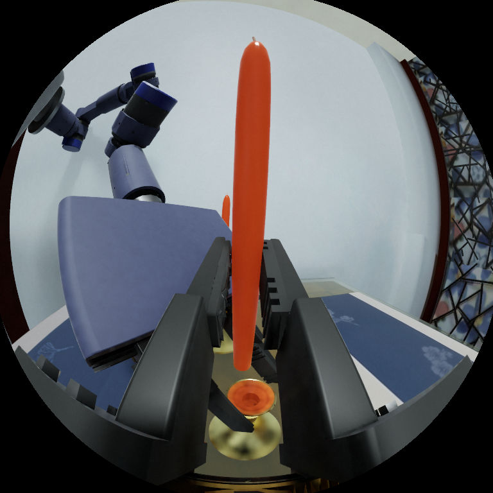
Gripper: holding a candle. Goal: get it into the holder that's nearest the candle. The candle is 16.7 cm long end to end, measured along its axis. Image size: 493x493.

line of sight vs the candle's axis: 27 deg
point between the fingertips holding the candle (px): (246, 256)
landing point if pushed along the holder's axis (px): (240, 382)
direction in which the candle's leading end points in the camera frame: [-0.04, 0.91, 0.42]
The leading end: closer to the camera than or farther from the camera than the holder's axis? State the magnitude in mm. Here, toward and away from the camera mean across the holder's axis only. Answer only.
12.0 mm farther
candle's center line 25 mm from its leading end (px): (243, 345)
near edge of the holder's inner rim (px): (249, 413)
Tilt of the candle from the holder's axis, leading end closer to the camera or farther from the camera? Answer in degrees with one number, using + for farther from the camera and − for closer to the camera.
18
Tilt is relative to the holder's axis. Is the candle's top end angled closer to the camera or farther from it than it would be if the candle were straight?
It's angled closer to the camera.
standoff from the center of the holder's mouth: 20.8 mm
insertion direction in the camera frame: [-0.07, 0.99, 0.12]
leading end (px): (242, 364)
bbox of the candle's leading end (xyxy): [233, 357, 250, 371]
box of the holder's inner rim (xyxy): [228, 380, 273, 413]
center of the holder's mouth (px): (251, 395)
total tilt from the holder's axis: 18 deg
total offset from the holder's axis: 14.7 mm
